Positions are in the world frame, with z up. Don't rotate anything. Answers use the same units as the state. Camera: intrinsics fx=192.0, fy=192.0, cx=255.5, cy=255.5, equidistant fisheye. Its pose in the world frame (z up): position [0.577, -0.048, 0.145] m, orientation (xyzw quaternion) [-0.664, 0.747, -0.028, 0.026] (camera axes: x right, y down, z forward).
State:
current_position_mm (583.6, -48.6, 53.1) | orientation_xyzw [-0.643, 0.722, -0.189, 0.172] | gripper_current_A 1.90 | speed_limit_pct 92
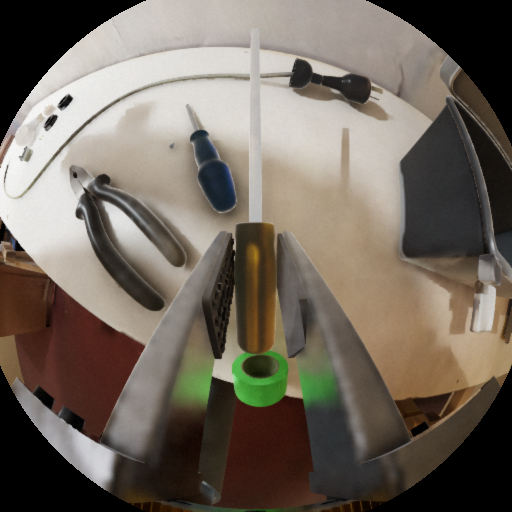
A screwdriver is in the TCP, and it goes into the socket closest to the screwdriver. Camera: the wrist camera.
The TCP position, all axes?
(583.6, -48.6, 53.1)
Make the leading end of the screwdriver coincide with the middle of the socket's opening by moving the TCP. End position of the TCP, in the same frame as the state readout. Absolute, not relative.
(567.9, -49.2, 46.2)
